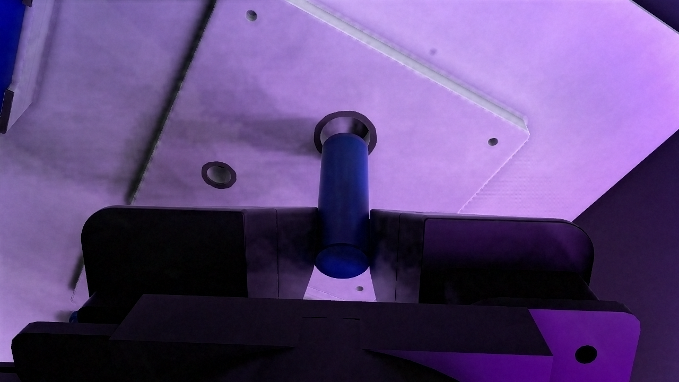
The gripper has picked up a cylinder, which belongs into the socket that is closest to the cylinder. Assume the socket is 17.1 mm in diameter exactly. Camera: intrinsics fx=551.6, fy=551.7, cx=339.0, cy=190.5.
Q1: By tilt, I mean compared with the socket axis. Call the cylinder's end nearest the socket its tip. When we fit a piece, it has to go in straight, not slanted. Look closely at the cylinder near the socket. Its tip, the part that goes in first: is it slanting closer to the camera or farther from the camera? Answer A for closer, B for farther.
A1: A
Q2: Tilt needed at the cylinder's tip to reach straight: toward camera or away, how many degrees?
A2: Away, 4°
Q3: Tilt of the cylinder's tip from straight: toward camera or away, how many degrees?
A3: Toward, 4°
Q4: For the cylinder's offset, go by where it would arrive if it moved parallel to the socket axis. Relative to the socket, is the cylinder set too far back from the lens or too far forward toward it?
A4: Too far back from the lens, 2.8 mm.
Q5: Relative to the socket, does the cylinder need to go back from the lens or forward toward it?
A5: Forward toward the lens, 2.8 mm.
